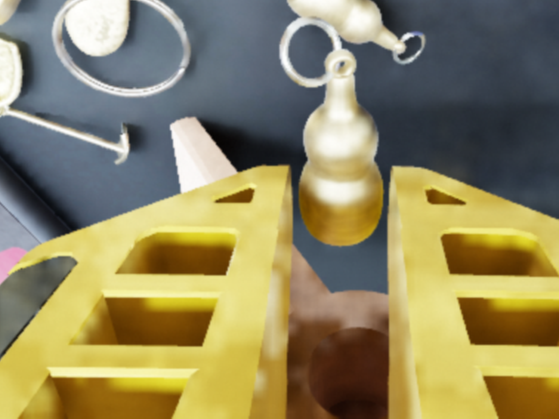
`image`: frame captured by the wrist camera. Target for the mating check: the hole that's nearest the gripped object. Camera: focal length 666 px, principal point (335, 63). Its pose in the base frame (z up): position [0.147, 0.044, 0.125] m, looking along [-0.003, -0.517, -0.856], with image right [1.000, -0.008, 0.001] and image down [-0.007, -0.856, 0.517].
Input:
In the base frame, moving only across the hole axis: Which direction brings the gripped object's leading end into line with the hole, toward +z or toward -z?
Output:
+z

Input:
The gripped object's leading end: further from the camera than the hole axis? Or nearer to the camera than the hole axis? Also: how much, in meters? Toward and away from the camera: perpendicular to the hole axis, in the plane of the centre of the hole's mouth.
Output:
0.0076 m further

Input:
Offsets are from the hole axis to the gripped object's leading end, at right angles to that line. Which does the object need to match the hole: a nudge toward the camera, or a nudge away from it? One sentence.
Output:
It needs a nudge toward the camera.

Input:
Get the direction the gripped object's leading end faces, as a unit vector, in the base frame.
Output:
[0.00, -1.00, 0.03]

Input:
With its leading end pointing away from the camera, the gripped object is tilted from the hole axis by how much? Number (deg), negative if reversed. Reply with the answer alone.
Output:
-1

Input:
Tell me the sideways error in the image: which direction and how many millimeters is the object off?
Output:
Left, 2.6 mm

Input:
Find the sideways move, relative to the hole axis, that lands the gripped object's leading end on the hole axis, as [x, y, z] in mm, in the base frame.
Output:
[2.4, 0.0, 7.7]

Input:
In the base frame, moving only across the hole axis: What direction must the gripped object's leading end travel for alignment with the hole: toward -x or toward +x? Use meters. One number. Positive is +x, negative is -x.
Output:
0.0024
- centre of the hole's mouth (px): (358, 371)
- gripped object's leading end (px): (341, 222)
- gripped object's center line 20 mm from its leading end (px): (340, 101)
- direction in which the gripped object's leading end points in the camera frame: [0.01, 0.87, 0.50]
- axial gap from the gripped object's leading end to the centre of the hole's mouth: 0.0223 m
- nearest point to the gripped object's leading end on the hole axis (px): (360, 265)
